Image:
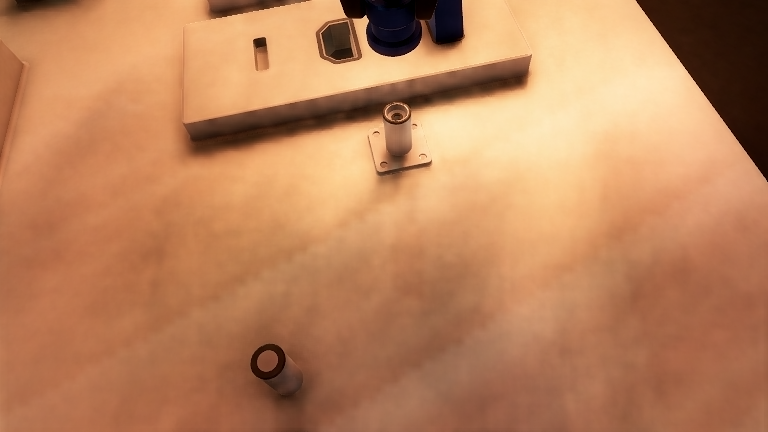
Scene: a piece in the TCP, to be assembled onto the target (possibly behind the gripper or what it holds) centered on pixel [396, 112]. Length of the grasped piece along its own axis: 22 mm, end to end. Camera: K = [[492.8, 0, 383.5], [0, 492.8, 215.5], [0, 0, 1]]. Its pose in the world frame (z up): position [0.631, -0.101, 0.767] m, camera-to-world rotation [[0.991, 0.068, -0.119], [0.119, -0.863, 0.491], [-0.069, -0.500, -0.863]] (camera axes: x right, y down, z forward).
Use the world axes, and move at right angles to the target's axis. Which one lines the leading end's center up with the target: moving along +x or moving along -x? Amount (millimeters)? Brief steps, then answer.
Move right ≈ -0.7 mm, along [0.99, 0.15, 0.00]
Move to the far side ≈ -7.8 mm, along [-0.15, 0.99, 0.00]
x: -0.7 × 0.99 + -7.8 × -0.15 = 0.5 mm
Answer: +x, 0.5 mm

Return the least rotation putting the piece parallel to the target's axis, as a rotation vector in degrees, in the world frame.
[-4, 0, 0]

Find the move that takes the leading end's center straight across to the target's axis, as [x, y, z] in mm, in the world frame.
[0.5, -7.8, 0.0]

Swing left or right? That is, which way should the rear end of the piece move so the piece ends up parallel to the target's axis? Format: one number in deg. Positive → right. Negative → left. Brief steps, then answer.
Leading end at x=394, y=37
10 mm back along its center line: x=392, y=6
If it were straight, that would be at x=392, y=3
The difference has a component of 0.3 px left
At about 4.11 px/mm, that's 0.3 / 4.11 = 0.1 mm
Its rear end leans asin(0.1 / 10) = 1° that way, so its leading end points right
Answer: +1

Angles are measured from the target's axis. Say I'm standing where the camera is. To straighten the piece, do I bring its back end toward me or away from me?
Away

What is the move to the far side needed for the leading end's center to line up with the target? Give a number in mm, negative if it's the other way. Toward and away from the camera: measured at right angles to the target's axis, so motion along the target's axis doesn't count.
-7.8

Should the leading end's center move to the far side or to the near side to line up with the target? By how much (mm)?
near side, 7.8 mm

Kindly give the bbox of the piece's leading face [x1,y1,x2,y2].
[367, 17, 421, 58]

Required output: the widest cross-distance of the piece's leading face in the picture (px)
55 px

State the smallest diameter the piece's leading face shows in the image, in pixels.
41 px

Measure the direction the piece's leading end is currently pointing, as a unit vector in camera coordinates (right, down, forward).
[0.07, 0.43, 0.90]

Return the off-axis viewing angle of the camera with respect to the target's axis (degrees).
42°

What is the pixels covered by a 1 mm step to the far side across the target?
2.6

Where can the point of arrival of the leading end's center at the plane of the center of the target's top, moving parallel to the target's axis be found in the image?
x=397, y=92
